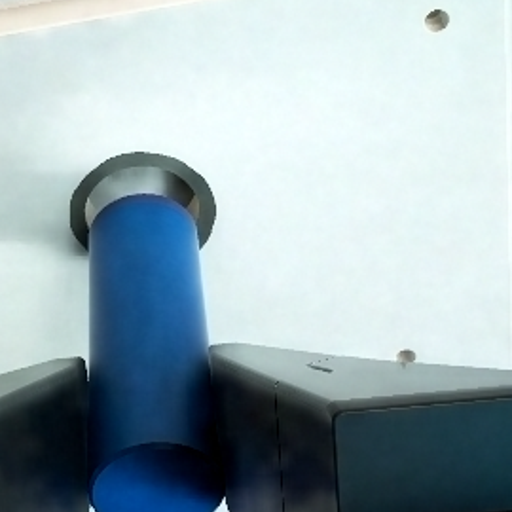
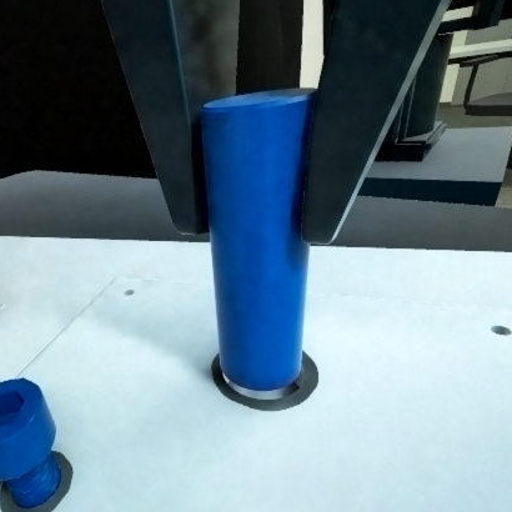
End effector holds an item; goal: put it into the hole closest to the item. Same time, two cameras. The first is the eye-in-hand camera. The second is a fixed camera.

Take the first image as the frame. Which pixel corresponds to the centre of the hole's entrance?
[142, 213]

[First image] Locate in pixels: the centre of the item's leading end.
[142, 235]

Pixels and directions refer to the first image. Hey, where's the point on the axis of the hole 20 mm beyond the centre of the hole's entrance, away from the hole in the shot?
[145, 300]

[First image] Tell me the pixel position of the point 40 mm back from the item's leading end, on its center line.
[153, 434]

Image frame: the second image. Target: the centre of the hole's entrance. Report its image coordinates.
[262, 368]

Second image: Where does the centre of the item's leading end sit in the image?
[259, 363]

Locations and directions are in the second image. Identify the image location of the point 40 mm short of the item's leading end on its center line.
[257, 166]

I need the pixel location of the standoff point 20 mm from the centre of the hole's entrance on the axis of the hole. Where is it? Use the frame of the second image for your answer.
[261, 289]

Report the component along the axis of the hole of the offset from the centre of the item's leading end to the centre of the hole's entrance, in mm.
3.0 mm

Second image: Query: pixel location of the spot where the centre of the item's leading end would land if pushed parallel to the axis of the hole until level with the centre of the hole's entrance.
[259, 374]

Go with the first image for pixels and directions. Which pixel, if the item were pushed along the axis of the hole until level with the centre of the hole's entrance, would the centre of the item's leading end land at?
[142, 223]

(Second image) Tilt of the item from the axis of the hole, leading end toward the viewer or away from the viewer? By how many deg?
Away, 0.4 degrees

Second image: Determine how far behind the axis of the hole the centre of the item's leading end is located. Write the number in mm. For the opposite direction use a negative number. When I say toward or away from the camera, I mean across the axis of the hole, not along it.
-1.7

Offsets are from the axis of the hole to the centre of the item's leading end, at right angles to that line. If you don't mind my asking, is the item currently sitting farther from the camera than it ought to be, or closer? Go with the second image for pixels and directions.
closer

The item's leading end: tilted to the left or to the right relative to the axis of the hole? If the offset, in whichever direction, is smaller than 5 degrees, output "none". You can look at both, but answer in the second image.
none

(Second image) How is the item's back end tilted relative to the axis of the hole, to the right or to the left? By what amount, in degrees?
Right, 0.3 degrees
